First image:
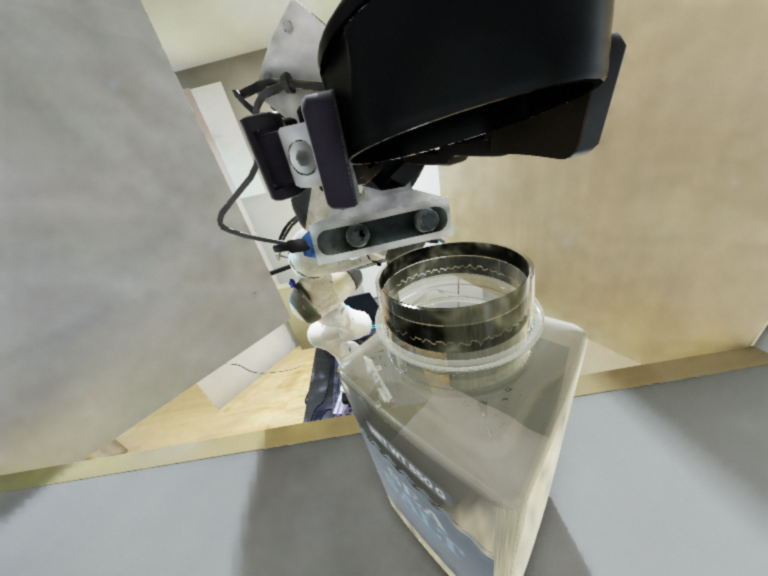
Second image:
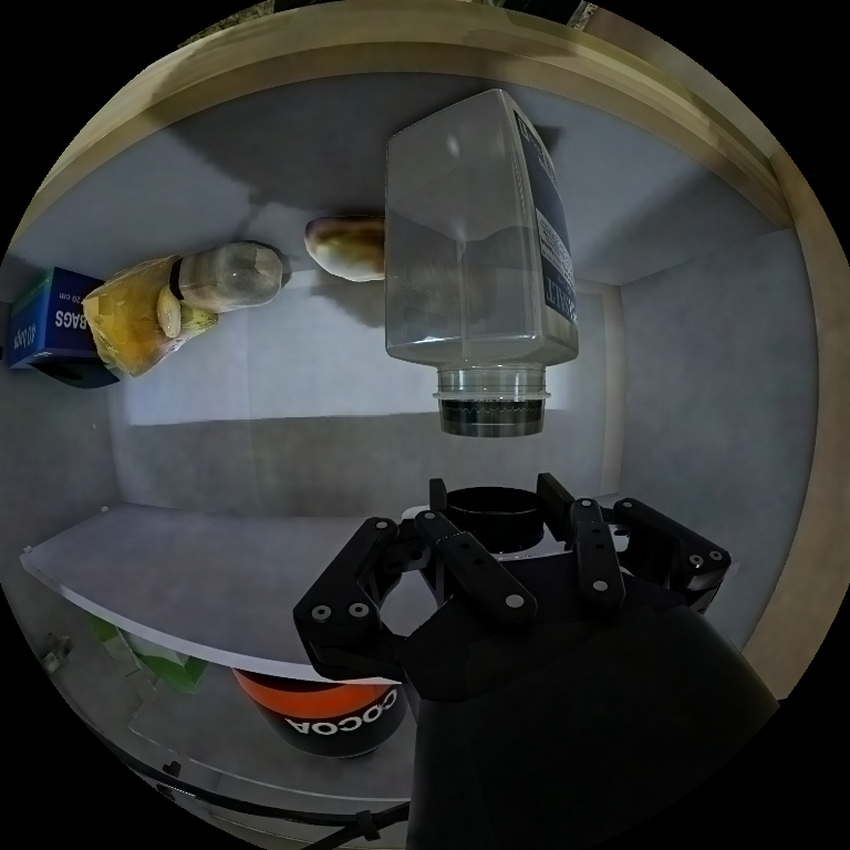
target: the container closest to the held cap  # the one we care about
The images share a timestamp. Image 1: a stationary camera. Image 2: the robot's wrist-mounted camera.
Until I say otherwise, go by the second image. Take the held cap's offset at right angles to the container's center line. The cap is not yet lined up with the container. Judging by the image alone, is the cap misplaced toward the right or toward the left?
Toward the right
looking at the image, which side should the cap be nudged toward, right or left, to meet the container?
left
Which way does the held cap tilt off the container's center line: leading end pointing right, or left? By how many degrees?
0°
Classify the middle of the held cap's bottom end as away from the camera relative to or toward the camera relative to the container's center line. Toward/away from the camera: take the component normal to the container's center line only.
Away
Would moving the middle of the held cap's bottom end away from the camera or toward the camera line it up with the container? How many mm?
4.5 mm toward
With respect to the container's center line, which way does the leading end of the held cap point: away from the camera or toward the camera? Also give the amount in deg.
6° away
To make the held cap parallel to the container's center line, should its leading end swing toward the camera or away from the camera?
Toward
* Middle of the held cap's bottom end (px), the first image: (453, 134)
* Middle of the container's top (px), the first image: (447, 267)
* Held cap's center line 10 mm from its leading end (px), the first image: (448, 83)
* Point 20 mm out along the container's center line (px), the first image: (442, 205)
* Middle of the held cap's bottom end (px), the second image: (494, 498)
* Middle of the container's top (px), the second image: (491, 429)
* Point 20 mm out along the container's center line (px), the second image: (491, 469)
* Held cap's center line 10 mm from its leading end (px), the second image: (493, 516)
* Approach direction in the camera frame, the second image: [-0.02, -0.99, -0.13]
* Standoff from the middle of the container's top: 36.7 mm
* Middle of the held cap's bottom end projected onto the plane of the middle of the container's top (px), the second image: (496, 427)
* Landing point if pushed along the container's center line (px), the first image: (461, 270)
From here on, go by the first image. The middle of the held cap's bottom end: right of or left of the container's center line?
Right
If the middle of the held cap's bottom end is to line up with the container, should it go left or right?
Left
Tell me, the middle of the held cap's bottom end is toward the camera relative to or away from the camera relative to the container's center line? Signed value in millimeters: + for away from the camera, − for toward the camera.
-2.7
